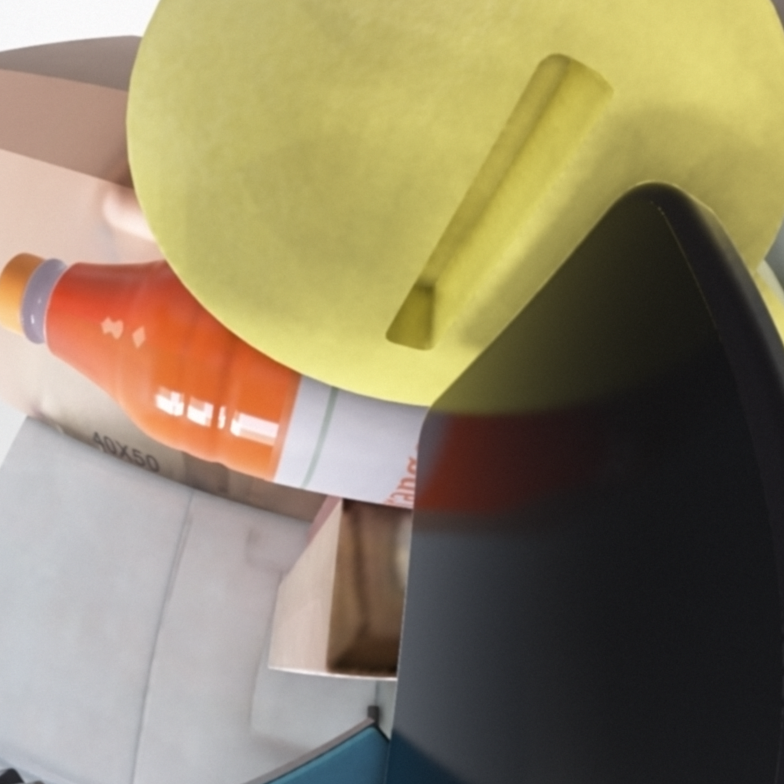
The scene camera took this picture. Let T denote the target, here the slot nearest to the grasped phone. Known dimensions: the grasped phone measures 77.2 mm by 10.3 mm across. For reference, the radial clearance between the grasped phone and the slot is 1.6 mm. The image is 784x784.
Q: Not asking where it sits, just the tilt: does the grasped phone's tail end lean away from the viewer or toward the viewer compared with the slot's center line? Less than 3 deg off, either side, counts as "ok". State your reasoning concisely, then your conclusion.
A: Leading end at (525, 329)
50 mm back along its center line: (539, 638)
If it were straight, that would be at (539, 638)
The difference has a component of 0.1 px toward the viewer
At about 0.54 px/mm, that's 0.1 / 0.54 = 0.2 mm
Its tail end leans asin(0.2 / 50) = 0° that way
Answer: ok

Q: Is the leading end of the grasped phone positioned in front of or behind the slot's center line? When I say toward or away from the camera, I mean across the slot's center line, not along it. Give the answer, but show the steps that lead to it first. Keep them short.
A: Leading end at (525, 329), slot at (476, 240)
Gap along the axis ≈ 19.2 mm
Pushed straight in, it lands at (514, 253)
Its miss has a component of 16.8 px away from the viewer
Scale that way ≈ 3.66 px/mm
Offset = 16.8 / 3.66 = 4.6 mm
Answer: behind

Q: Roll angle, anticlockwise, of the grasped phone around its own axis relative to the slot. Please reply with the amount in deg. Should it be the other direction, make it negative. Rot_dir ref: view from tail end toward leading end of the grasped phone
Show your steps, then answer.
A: Across its leading end, its midline runs from (501, 322) to (546, 336)
Matched to the slot, that would run from (501, 322) to (547, 336)
So it's rolled about 1° clockwise
Answer: -1

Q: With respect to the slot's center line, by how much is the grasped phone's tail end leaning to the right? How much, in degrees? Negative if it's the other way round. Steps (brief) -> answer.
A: Leading end at (525, 329)
50 mm back along its center line: (539, 638)
If it were straight, that would be at (539, 638)
The difference has a component of 0.9 px to the left
At about 7.68 px/mm, that's 0.9 / 7.68 = 0.1 mm
Its tail end leans asin(0.1 / 50) = 0° that way
Answer: 0

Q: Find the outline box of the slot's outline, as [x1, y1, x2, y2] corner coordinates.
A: [381, 45, 620, 352]

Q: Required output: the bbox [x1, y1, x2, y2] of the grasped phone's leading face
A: [430, 182, 667, 410]

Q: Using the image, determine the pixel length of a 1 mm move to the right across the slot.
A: 5.0

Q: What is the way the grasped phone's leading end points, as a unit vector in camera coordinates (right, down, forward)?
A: [0.10, -0.77, 0.63]
